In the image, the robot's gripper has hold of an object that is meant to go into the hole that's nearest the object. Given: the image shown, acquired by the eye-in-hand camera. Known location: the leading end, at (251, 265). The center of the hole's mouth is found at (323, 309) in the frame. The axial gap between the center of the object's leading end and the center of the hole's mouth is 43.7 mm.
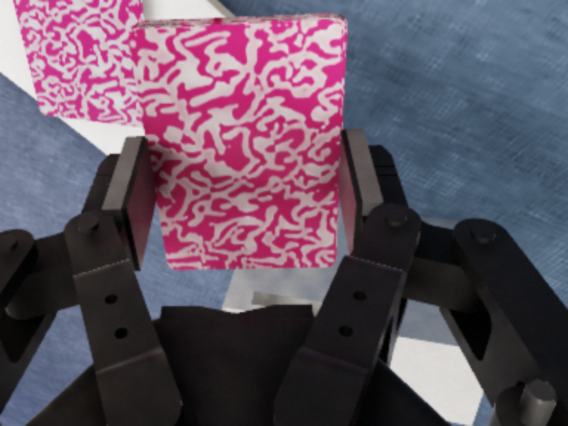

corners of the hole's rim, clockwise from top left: (254, 291), (399, 314), (399, 328), (250, 304)
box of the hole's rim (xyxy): [250, 291, 399, 328]
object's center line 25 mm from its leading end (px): (247, 208)
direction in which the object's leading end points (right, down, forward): [0.07, 0.83, 0.55]
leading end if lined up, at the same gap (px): (327, 231)
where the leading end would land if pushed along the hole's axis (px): (255, 343)
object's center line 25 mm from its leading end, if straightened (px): (247, 211)
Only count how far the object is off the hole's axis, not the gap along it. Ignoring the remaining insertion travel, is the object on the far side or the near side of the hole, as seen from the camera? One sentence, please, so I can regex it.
It is on the near side.
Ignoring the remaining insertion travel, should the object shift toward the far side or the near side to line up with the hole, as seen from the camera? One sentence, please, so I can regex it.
It should shift toward the far side.
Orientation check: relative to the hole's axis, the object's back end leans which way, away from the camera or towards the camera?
away
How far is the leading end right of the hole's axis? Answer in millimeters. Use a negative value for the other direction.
-27.0
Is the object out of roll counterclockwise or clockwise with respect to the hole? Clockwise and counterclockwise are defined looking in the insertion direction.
counterclockwise
